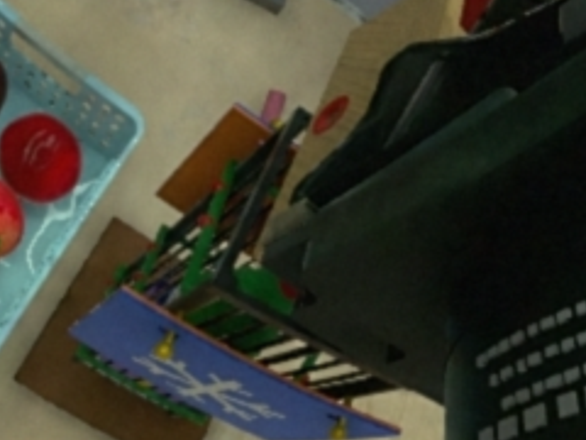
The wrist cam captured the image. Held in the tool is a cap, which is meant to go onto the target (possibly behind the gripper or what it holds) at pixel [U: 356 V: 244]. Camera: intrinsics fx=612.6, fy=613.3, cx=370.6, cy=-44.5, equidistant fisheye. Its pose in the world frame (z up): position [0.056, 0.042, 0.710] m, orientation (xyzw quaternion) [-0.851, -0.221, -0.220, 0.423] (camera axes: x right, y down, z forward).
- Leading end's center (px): (410, 213)
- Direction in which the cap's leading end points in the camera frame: [-0.71, 0.50, 0.50]
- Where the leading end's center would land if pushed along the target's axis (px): (355, 243)
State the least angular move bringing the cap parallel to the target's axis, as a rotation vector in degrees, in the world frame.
[0, -11, 0]
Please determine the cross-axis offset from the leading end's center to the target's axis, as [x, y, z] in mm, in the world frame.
[0.7, -0.1, 0.0]
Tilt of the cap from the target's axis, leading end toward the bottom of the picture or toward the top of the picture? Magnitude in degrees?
Up, 9°
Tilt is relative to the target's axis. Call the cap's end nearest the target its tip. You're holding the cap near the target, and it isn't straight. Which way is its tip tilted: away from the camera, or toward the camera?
toward
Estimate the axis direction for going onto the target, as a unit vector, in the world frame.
[0.00, 0.00, -1.00]
